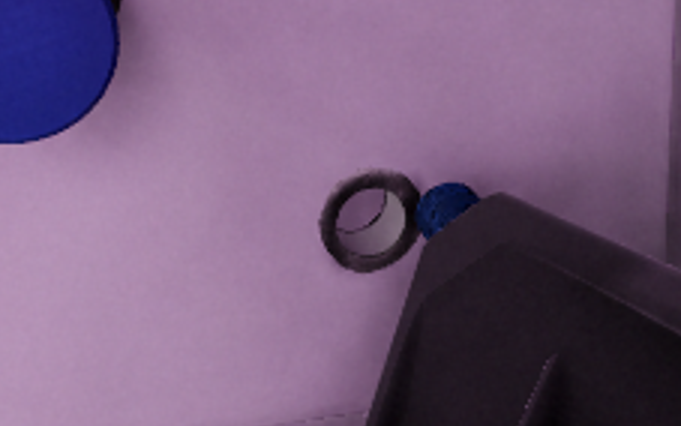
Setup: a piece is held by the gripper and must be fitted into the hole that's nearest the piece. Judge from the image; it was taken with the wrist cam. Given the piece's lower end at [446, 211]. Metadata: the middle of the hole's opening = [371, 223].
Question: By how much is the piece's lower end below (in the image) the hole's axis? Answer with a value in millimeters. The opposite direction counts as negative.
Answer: -1.0

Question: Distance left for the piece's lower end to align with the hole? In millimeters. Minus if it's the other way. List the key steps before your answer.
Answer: Leading end at [446, 211], hole at [371, 223]
Gap along the axis ≈ 1.5 mm
Pushed straight in, it lands at [442, 207]
Its miss has a component of 71.4 px right
Scale that way ≈ 8.03 px/mm
Offset = 71.4 / 8.03 = 8.9 mm
=> 8.9

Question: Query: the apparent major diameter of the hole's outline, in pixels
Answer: 73 px

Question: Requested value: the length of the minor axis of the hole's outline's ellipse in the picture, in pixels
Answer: 66 px

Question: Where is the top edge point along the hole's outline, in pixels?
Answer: [371, 188]

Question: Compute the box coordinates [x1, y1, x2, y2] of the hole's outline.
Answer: [336, 188, 406, 257]

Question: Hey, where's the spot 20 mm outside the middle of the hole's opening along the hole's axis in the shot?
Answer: [421, 285]

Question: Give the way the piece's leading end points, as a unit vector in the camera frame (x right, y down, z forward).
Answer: [-0.29, -0.23, 0.93]

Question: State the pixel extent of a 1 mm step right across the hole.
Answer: 8.2

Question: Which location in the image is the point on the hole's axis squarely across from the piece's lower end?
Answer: [375, 227]
